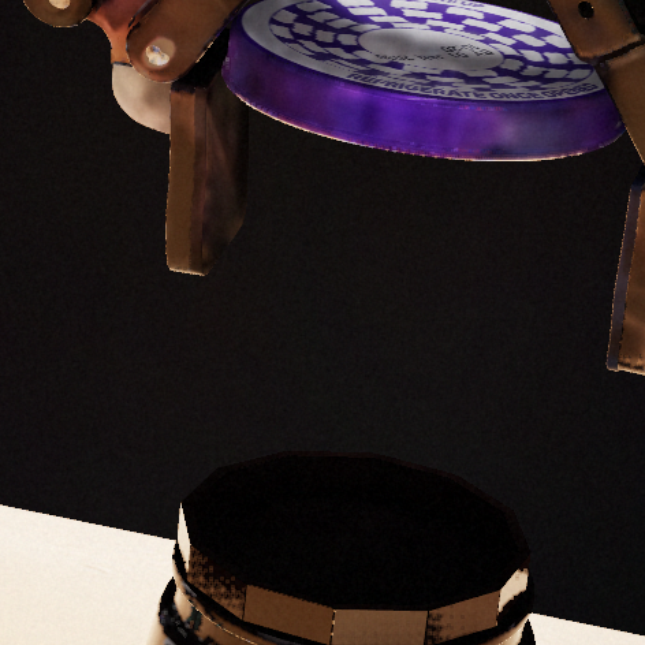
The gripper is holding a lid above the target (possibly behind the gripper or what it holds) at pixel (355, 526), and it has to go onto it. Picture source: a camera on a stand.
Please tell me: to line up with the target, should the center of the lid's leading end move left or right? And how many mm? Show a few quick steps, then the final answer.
Leading end at (424,96), target at (355,526)
Gap along the axis ≈ 73.9 mm
Pushed straight on, it lands at (377,499)
Its miss has a component of 18.4 px right
Scale that way ≈ 5.85 px/mm
Offset = 18.4 / 5.85 = 3.1 mm
=> 3.1 mm left
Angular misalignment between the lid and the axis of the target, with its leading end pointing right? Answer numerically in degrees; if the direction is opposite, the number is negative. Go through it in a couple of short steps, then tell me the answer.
Leading end at (424,96)
10 mm back along its center line: (432,37)
If it were straight, that would be at (431,38)
The difference has a component of 1.1 px right
At about 6.16 px/mm, that's 1.1 / 6.16 = 0.2 mm
Its back end leans asin(0.2 / 10) = 1° that way, so its leading end points left
=> -1
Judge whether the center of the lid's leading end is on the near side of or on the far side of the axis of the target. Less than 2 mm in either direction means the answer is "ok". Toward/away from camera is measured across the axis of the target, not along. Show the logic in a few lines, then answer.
Leading end at (424,96), target at (355,526)
Gap along the axis ≈ 73.9 mm
Pushed straight on, it lands at (377,499)
Its miss has a component of 29.7 px to the far side
Scale that way ≈ 2.62 px/mm
Offset = 29.7 / 2.62 = 11.3 mm
=> Far side
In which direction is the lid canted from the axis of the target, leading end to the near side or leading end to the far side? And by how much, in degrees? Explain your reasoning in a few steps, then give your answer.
If it were straight, the lid would be seen about 70° from end-on
It's seen about 74° from end-on
Its back end leans 74 - 70 = 4° to the far side, so its leading end points to the near side
=> 4° to the near side
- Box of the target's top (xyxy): [181, 450, 527, 610]
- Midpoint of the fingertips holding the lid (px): (418,333)
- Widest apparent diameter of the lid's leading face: 409 px
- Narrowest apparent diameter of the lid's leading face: 113 px
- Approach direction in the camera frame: [-0.10, 0.90, 0.43]
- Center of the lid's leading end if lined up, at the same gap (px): (402,118)
